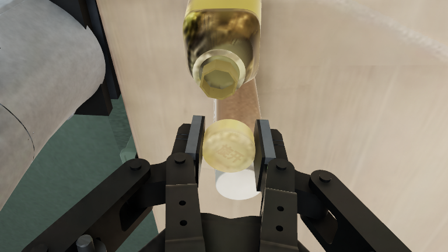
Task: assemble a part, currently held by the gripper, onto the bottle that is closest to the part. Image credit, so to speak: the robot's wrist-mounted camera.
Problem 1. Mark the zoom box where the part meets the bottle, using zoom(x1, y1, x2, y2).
zoom(160, 20, 320, 180)
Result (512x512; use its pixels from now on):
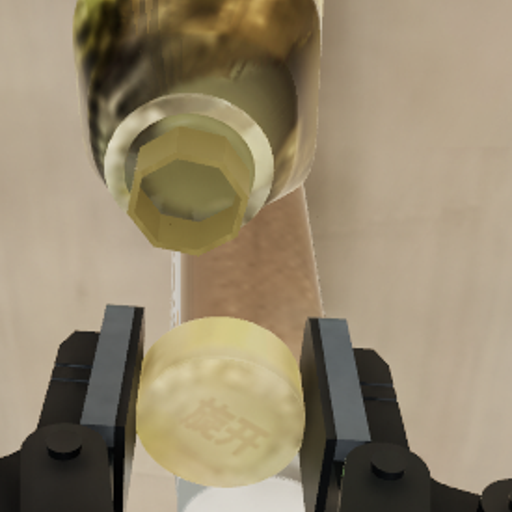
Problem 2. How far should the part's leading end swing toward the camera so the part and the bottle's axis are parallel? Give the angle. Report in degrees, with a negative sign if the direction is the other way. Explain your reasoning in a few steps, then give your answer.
If it were straight, the part would be seen about 43° from end-on
It's seen about 36° from end-on
Its back end leans 43 - 36 = 7° toward the camera, so its leading end points away from the camera
Final answer: 7
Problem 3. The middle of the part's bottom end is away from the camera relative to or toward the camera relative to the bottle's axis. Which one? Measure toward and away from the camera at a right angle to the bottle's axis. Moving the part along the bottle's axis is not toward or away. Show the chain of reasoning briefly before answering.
Leading end at (219,380), bottle at (187,206)
Gap along the axis ≈ 36.0 mm
Pushed straight on, it lands at (224,264)
Its miss has a component of 55.2 px away from the camera
Scale that way ≈ 4.01 px/mm
Offset = 55.2 / 4.01 = 13.8 mm
Final answer: away
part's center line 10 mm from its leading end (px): (217,414)
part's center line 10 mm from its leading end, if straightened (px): (217,419)
